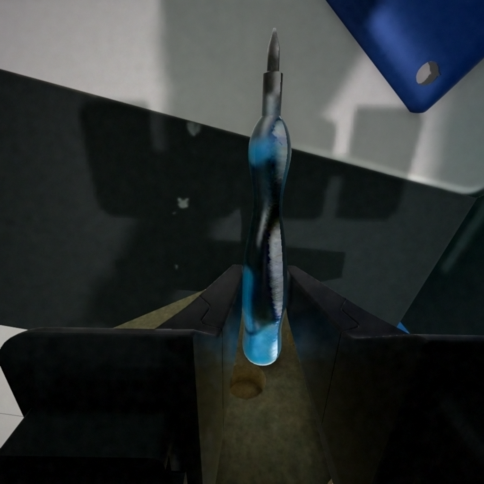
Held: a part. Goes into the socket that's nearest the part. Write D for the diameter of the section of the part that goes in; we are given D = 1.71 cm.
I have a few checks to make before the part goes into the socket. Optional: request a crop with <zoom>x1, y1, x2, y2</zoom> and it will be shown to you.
<zoom>130, 180, 390, 440</zoom>
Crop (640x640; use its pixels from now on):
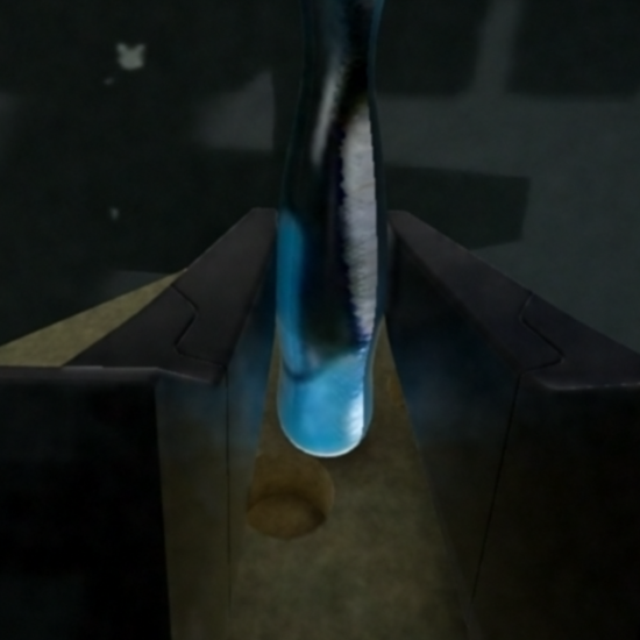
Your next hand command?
Swing the part's tail end 4° nearer to the camera, pivoting on its leading end. Move the part 7 mm to the left and 7 mm nearer to the camera. Then guide it straight in.
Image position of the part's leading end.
(323,431)
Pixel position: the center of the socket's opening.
(284,490)
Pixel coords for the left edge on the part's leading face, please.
(284,429)
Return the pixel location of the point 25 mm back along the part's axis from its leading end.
(328,316)
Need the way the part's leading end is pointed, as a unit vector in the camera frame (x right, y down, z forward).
[-0.01, 0.93, 0.36]
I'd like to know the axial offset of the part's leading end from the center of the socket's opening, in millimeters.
7
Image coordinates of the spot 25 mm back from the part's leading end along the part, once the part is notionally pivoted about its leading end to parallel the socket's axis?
(325,322)
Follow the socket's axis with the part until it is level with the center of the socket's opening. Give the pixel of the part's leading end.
(322,458)
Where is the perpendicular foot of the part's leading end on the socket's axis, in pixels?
(284,462)
